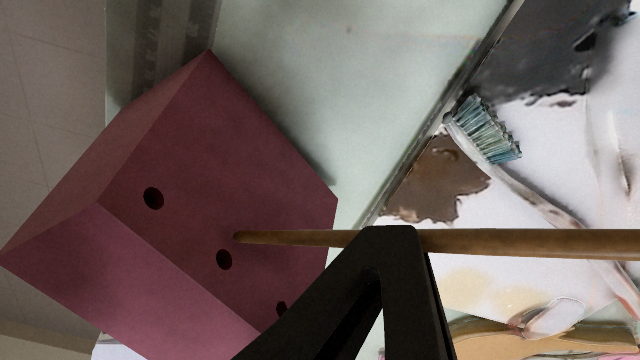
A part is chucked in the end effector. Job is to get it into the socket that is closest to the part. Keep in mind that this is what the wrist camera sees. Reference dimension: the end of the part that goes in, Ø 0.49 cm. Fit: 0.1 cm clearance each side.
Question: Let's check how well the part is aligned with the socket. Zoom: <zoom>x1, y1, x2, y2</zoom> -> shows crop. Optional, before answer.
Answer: <zoom>190, 180, 320, 310</zoom>
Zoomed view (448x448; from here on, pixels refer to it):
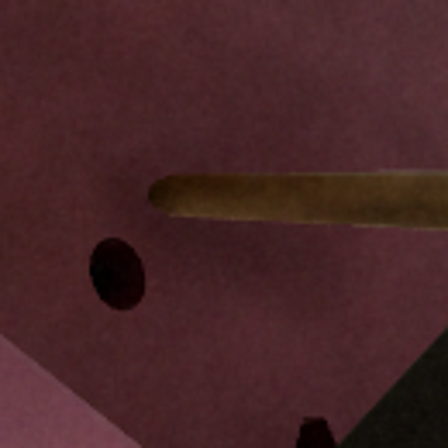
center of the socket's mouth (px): (118, 274)
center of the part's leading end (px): (157, 194)
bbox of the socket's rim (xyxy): [89, 237, 145, 310]
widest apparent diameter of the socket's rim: 76 px
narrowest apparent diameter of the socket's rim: 53 px
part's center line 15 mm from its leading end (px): (279, 197)
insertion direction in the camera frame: [-0.80, 0.34, 0.49]
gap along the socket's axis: 1.7 mm
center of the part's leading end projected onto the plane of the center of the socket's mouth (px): (145, 199)
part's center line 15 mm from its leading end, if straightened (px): (275, 148)
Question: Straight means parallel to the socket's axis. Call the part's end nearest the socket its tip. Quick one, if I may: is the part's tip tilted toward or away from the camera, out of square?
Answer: Away
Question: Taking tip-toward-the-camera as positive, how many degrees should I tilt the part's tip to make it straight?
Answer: 4.7 degrees
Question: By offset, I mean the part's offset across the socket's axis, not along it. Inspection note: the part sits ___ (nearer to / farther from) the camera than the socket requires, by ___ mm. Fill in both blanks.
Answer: Farther from, 6.8 mm
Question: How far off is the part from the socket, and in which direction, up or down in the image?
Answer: 5.6 mm up
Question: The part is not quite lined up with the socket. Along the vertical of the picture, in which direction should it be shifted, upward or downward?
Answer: Downward
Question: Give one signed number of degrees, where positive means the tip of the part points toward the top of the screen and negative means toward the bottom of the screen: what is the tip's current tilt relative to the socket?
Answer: 16.4
